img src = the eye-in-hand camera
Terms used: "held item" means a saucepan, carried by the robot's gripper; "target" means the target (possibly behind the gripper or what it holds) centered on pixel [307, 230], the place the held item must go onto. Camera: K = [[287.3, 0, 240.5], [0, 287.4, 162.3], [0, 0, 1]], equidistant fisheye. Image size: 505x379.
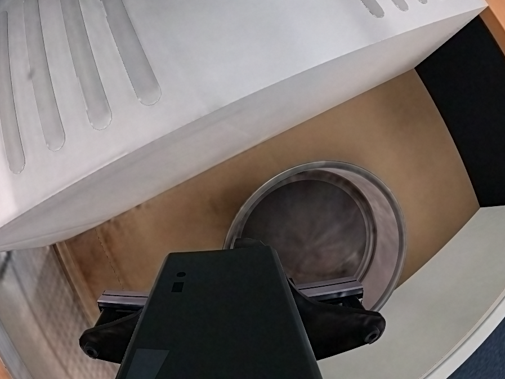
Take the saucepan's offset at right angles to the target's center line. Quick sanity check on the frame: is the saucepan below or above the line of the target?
Below

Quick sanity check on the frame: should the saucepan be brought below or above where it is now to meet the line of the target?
Above

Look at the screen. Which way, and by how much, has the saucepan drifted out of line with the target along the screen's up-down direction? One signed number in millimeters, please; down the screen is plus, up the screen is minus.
+9.9 mm

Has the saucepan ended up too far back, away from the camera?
No

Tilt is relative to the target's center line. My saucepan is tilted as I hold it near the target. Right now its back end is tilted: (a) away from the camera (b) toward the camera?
a

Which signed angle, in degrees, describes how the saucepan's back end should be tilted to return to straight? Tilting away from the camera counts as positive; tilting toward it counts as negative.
-4°

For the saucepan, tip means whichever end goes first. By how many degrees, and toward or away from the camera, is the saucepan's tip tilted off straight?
4 degrees, toward the camera.

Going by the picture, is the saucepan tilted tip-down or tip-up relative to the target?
tip-up

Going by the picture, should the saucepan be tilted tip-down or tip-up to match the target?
tip-down

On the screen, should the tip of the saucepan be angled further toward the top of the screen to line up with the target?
No
